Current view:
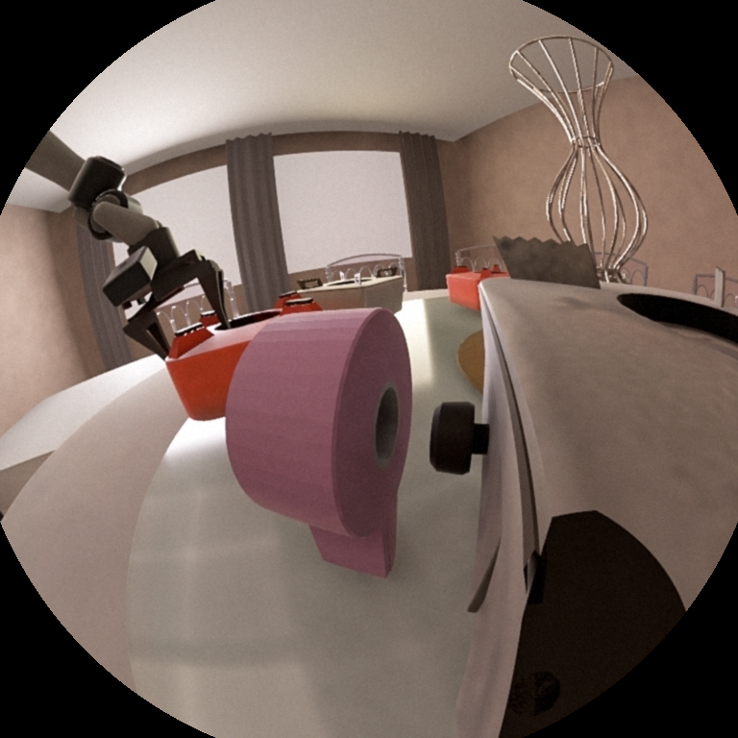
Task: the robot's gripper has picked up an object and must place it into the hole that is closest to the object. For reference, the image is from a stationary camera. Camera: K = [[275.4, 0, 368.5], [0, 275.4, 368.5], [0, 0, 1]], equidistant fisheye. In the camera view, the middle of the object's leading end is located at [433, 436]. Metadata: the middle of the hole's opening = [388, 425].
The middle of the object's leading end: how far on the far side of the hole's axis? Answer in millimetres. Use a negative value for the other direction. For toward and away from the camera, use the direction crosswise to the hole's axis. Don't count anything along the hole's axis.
0.6
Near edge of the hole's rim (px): [376, 423]
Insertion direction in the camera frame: [-0.93, -0.03, 0.36]
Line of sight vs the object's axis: 83°
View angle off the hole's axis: 74°
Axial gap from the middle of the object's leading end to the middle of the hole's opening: 13.5 mm
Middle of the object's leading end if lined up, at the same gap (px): [434, 429]
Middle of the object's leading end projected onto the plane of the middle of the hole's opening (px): [388, 431]
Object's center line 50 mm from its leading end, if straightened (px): [598, 441]
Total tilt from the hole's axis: 1°
